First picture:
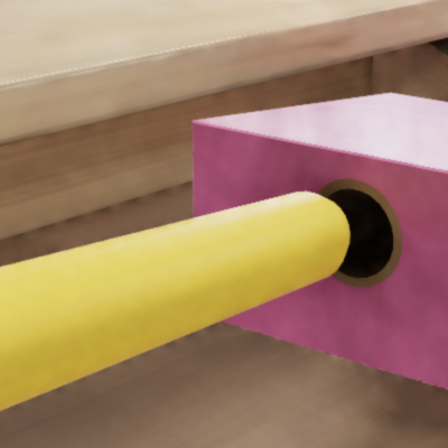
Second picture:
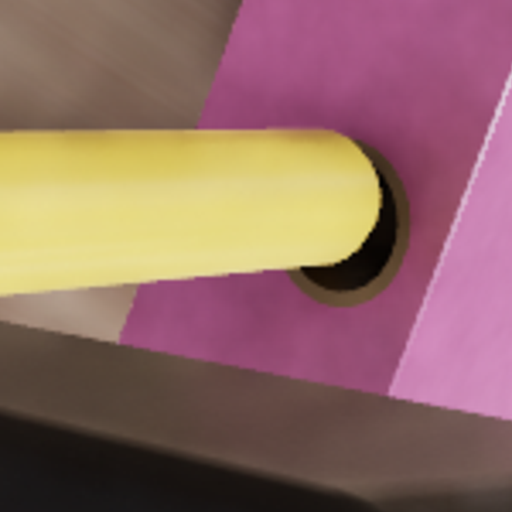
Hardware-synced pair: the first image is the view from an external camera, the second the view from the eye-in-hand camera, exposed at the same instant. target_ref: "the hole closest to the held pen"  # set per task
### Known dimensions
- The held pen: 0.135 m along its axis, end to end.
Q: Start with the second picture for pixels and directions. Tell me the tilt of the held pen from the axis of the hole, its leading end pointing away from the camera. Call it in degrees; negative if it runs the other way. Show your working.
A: If it were straight, the held pen would be seen about 34° from end-on
It's seen about 33° from end-on
Its tail end leans 34 - 33 = 1° closer to the camera, so its leading end points farther from the camera
Final answer: 1
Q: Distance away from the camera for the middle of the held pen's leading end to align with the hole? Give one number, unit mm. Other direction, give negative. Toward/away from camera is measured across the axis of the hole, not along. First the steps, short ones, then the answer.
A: The second picture: leading end at (336,196), hole at (339,221)
The first picture: leading end at (321,231), hole at (354,234)
Let g be the gap along the axis, d the offset away from the second picture's camera, and s the offset downward in the second picture
s ≈ -2.8 mm
In the second picture it looks 0.2 mm out along the axis: 0.56 g + 0.83 d + 0.01 s = 0.2
In the first picture it looks -2.4 mm across the axis (down is positive): 1.0 d - 0.01 s = -2.4
Solving: g = 4.0 mm, d = -2.4 mm
Final answer: 2.4
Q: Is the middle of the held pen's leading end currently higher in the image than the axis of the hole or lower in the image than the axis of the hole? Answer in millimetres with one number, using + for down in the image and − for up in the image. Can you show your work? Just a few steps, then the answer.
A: Leading end at (336,196), hole at (339,221)
Gap along the axis ≈ 3.9 mm
Pushed straight in, it lands at (355,195)
Its miss has a component of 25.3 px up in the image
Scale that way ≈ 9.02 px/mm
Offset = 25.3 / 9.02 = 2.8 mm
Final answer: -2.8
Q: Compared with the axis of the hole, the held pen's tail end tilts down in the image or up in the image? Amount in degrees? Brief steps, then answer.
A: Leading end at (336,196)
50 mm back along its center line: (43,215)
If it were straight, that would be at (39,210)
The difference has a component of 5.0 px down in the image
At about 10.8 px/mm, that's 5.0 / 10.8 = 0.5 mm
Its tail end leans asin(0.5 / 50) = 1° that way, so its leading end points up in the image
Final answer: 1° down
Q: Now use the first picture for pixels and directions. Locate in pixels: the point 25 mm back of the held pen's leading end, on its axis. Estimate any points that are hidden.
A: (202,270)
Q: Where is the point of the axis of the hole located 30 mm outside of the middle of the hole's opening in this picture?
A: (215,285)
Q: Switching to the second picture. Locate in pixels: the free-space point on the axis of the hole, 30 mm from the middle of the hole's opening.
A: (176,232)
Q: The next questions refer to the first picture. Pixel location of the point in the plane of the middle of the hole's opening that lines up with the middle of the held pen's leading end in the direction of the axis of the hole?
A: (336,225)
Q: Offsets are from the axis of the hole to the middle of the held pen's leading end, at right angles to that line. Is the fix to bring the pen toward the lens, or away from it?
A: Toward the lens, 2.8 mm.
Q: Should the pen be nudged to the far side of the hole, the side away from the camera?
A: No
